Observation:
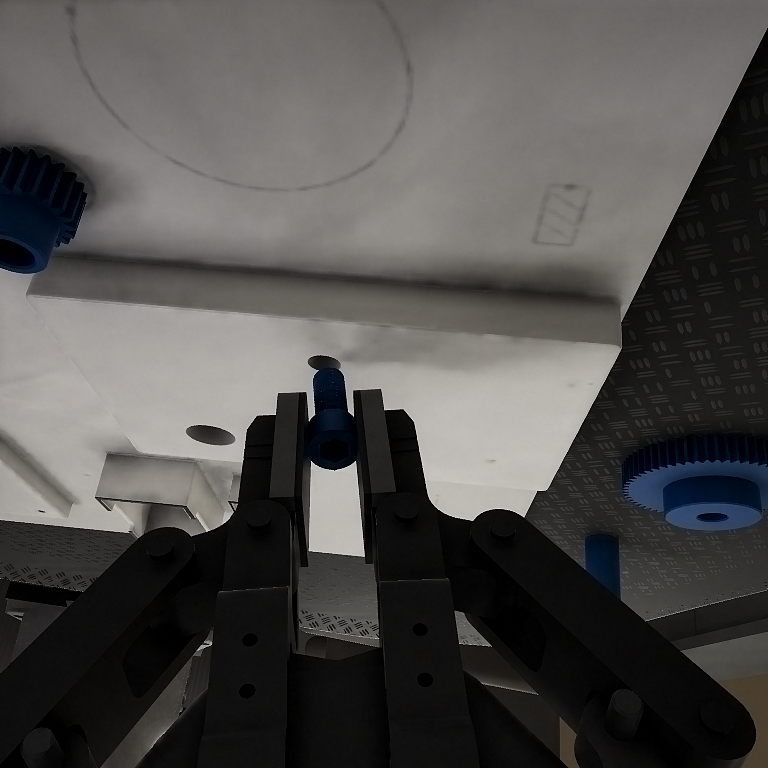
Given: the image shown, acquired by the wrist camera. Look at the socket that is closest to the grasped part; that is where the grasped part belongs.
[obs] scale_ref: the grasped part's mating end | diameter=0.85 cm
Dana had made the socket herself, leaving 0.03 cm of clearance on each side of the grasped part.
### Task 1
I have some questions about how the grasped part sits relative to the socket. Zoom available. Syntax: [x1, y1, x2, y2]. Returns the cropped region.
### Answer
[220, 300, 430, 510]
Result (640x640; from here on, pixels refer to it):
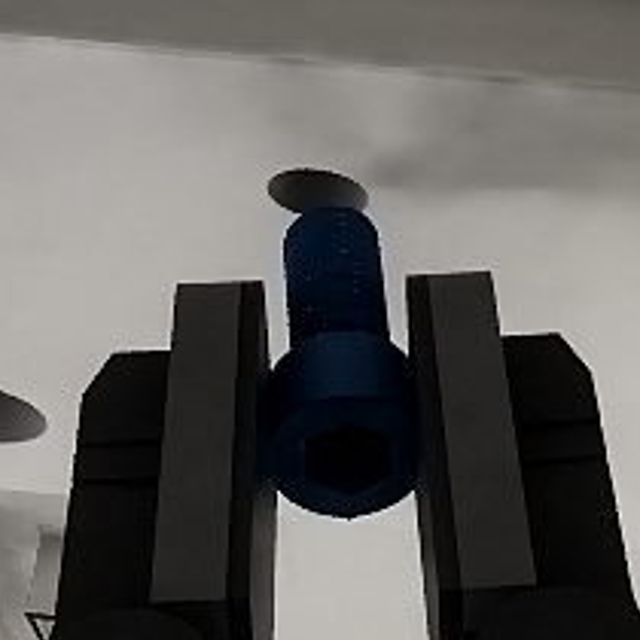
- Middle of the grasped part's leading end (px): [330, 240]
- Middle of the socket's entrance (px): [317, 195]
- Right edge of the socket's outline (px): [368, 203]
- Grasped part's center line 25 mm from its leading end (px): [345, 428]
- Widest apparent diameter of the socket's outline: 100 px
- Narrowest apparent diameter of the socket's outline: 47 px
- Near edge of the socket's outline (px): [321, 171]
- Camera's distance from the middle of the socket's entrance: 21.7 cm
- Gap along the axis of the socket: 7 mm
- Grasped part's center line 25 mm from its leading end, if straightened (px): [289, 509]
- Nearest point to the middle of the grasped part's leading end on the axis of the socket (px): [307, 261]
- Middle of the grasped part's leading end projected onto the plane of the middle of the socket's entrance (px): [340, 173]
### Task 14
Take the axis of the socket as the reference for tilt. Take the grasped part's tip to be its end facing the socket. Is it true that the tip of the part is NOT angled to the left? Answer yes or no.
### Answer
no
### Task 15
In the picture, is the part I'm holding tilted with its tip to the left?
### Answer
Yes
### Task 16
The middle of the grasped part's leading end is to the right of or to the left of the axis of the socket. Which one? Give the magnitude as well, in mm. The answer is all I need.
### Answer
Right, 2 mm
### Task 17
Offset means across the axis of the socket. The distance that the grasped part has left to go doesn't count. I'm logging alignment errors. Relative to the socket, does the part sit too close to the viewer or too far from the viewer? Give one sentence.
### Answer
It sits too close to the viewer.
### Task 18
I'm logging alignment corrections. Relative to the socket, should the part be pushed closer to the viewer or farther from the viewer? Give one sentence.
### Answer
It should be pushed farther from the viewer.
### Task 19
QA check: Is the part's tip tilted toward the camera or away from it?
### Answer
The tip is tilted 28° away from the camera.
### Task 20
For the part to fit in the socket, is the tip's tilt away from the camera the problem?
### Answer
Yes
